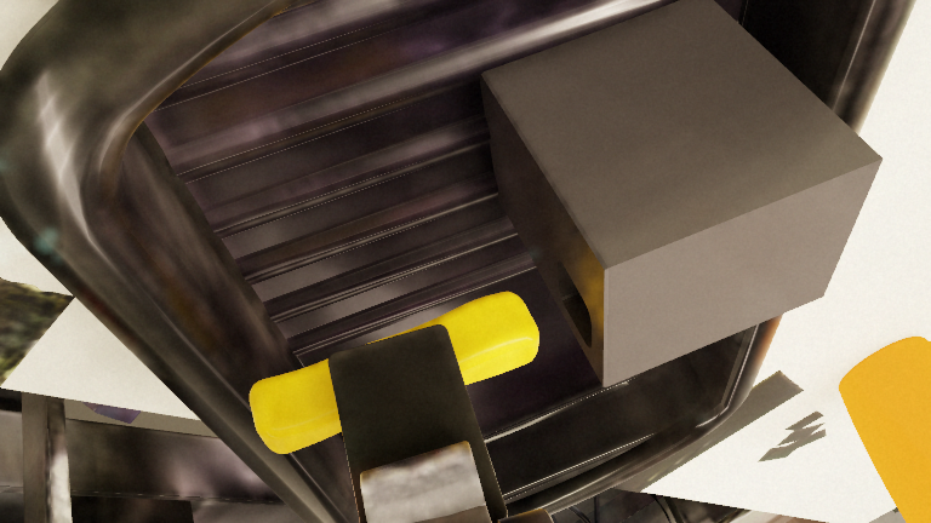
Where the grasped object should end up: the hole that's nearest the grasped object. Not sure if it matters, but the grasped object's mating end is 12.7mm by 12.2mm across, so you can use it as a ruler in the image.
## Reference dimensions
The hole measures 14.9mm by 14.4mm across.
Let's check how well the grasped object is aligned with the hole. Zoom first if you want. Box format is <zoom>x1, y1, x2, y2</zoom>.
<zoom>450, 200, 640, 390</zoom>
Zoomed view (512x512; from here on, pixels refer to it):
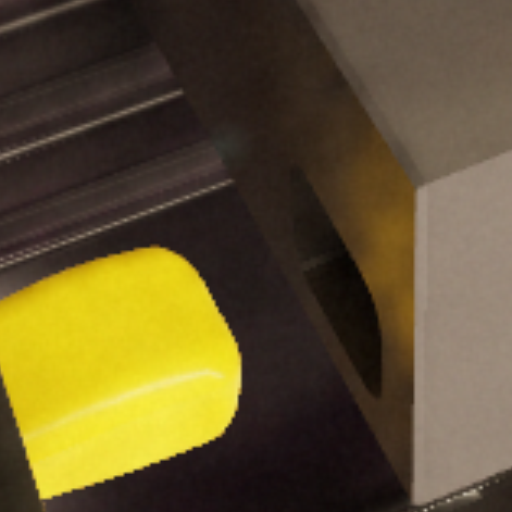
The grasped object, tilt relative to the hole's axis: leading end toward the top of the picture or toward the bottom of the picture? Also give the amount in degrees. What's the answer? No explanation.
1.2° down
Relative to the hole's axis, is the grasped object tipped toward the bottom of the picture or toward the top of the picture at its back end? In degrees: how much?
1.2° up
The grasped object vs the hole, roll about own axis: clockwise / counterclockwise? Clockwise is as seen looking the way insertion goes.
Clockwise
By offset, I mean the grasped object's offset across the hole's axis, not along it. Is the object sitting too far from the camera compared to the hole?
Yes
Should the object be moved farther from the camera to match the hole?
No
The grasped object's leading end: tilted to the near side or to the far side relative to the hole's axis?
Far side
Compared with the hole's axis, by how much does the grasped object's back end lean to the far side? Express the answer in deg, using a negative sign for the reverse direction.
-3.7
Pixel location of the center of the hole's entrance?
(335, 282)
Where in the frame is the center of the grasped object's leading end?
(220, 329)
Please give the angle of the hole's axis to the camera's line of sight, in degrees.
77.6
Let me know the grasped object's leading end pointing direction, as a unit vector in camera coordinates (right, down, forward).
[0.93, -0.33, 0.16]
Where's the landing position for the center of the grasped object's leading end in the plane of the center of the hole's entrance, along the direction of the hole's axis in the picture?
(327, 286)
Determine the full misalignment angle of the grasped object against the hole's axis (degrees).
3.9
